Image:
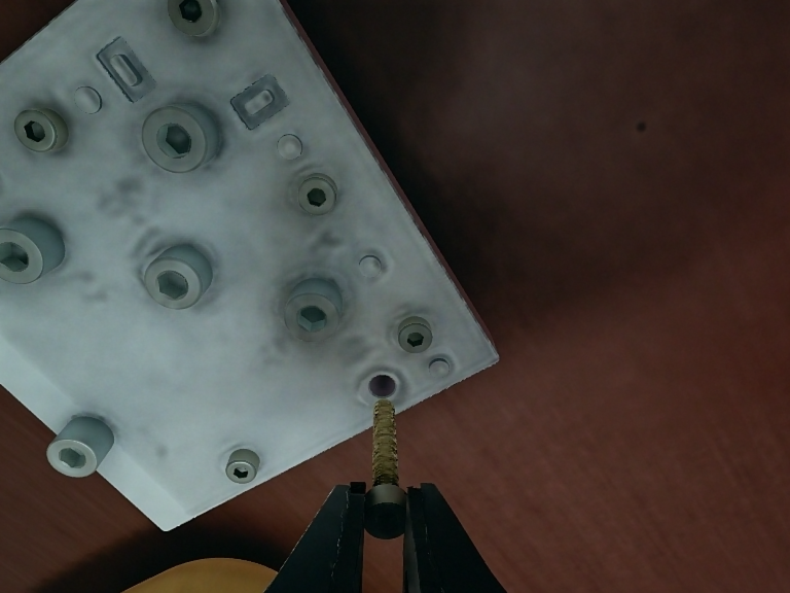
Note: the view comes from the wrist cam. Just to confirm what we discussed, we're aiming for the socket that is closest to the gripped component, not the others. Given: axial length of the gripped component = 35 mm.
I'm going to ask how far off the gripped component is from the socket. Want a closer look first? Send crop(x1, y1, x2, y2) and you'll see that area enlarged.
crop(300, 260, 540, 500)
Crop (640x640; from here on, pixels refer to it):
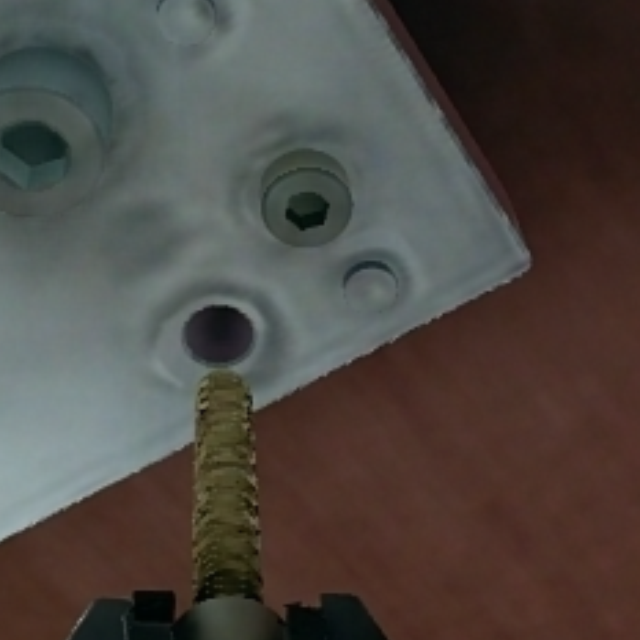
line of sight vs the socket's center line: 34°
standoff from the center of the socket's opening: 12.3 mm
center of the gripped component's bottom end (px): (223, 387)
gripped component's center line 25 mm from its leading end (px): (228, 590)
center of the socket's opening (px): (218, 336)
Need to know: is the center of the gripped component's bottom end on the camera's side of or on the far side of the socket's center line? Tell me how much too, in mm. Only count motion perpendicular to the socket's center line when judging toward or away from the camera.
camera's side, 3.2 mm
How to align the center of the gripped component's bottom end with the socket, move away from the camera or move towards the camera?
away
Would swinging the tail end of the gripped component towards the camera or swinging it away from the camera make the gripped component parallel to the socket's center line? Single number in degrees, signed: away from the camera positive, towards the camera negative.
3
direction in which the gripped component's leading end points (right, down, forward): [-0.03, -0.38, 0.93]
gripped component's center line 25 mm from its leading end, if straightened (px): (221, 602)
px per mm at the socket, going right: 10.6
